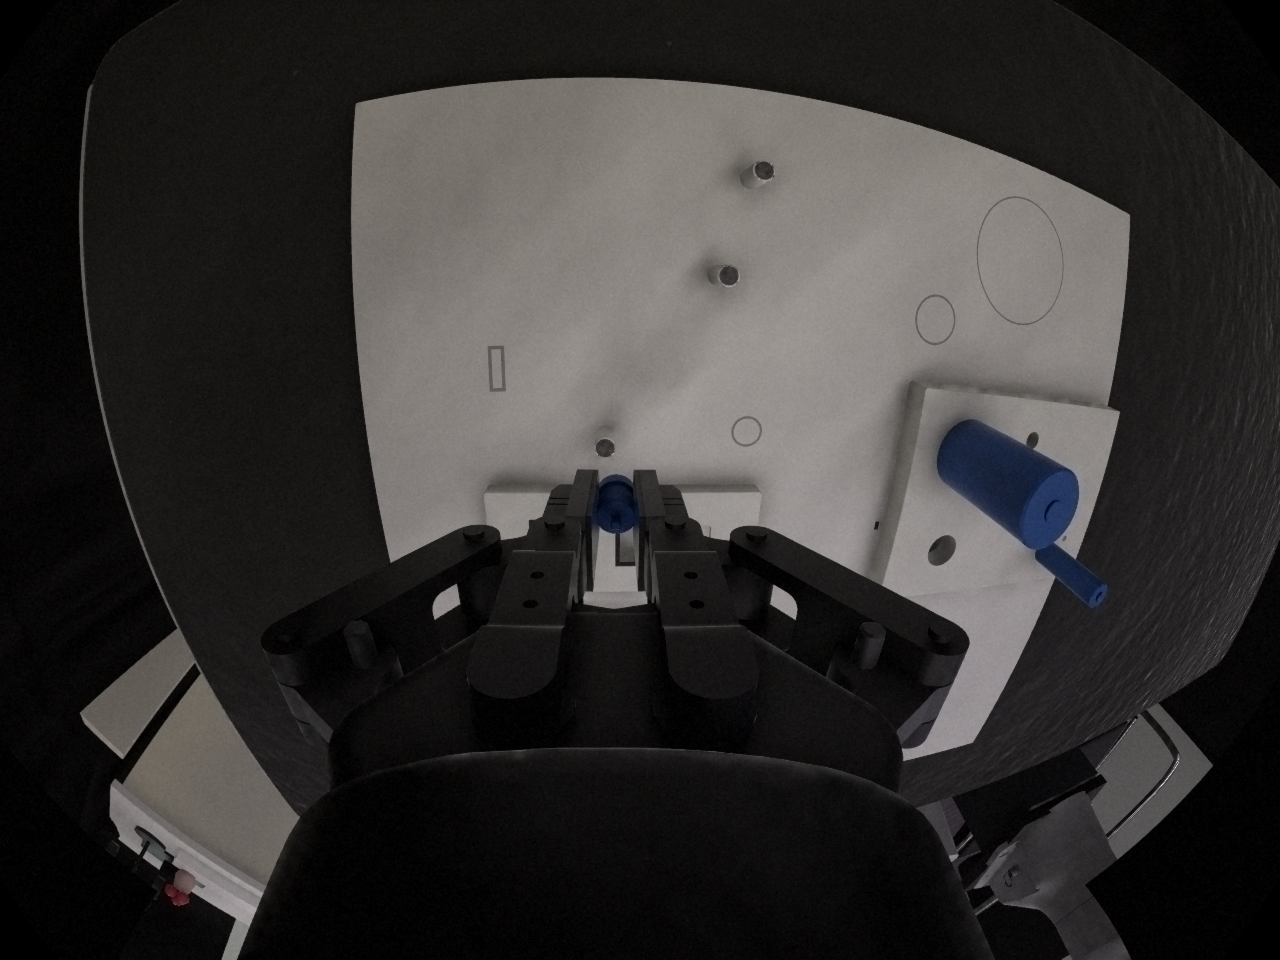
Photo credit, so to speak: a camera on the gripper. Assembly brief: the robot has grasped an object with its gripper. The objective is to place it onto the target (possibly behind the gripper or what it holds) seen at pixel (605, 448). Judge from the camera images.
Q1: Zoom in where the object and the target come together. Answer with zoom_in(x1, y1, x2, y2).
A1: zoom_in(540, 390, 690, 540)
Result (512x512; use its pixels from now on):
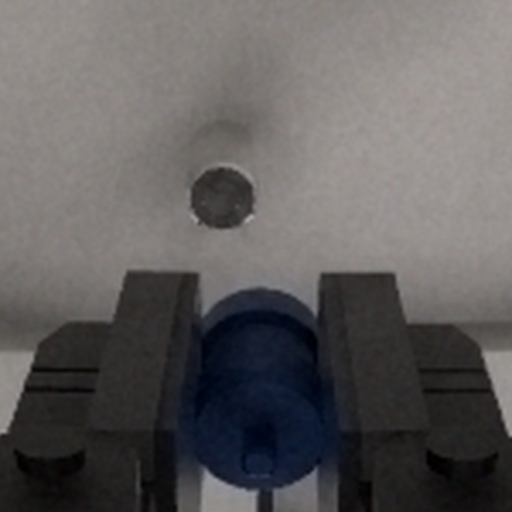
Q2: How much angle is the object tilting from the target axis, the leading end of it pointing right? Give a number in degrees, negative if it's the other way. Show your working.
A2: Leading end at [260, 343]
20 mm back along its center line: [259, 461]
If it were straight, that would be at [264, 438]
The difference has a component of 6.3 px left
At about 11.82 px/mm, that's 6.3 / 11.82 = 0.5 mm
Its rear end leans asin(0.5 / 20) = 1° that way, so its leading end points right
Final answer: 1
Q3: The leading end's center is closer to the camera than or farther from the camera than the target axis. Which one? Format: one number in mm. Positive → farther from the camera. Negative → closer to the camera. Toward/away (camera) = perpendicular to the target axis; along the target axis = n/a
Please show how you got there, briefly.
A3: Leading end at [260, 343], target at [222, 198]
Gap along the axis ≈ 25.7 mm
Pushed straight on, it lands at [256, 248]
Its miss has a component of 50.1 px farther from the camera
Scale that way ≈ 8.76 px/mm
Offset = 50.1 / 8.76 = 5.7 mm
Final answer: 5.7
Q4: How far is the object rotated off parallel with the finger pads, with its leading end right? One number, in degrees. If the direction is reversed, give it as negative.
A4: 0
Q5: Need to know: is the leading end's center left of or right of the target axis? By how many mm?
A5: 3.5 mm right
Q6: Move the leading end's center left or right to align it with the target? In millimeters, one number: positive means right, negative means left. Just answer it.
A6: -3.5
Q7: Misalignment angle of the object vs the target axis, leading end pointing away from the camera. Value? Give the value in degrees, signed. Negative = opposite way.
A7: -6
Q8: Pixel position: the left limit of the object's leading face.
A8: [194, 344]
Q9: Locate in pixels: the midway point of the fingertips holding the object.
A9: [259, 401]
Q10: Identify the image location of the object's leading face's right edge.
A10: [325, 343]
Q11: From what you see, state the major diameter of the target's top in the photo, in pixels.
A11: 75
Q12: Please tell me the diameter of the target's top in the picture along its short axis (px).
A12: 71
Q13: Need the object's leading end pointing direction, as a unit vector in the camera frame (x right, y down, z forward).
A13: [-0.03, -0.48, 0.88]
